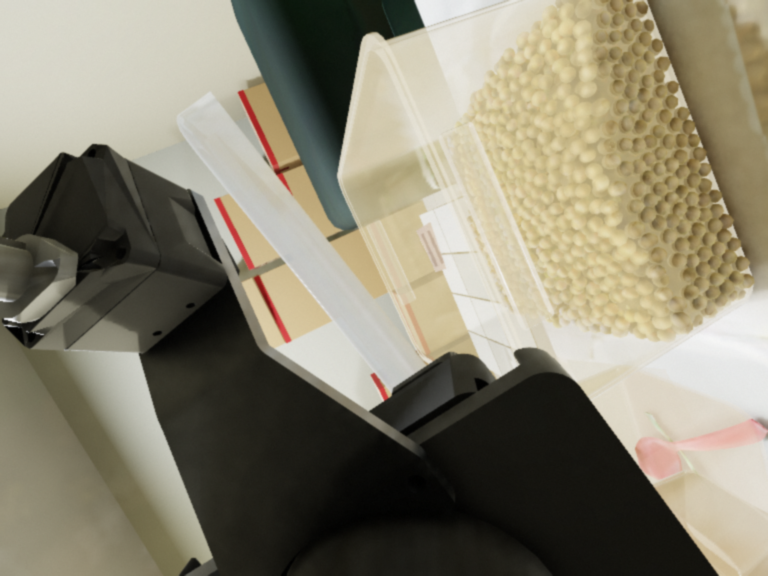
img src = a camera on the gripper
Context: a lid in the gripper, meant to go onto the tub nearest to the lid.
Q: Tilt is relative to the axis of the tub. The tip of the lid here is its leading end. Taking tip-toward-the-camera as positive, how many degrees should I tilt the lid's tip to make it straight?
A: -6 degrees
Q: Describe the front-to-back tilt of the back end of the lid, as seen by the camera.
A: Leaning away from the camera
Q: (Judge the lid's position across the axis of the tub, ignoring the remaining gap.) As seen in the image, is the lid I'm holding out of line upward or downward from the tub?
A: upward
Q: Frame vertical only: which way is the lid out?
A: Toward the top
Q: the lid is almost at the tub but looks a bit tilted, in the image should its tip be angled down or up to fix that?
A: its tip should be angled down.
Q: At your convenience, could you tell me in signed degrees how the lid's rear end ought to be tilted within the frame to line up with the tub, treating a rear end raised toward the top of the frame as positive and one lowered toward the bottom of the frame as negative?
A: +13°
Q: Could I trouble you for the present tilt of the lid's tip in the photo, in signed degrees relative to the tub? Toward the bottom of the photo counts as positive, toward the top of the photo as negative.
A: -13°
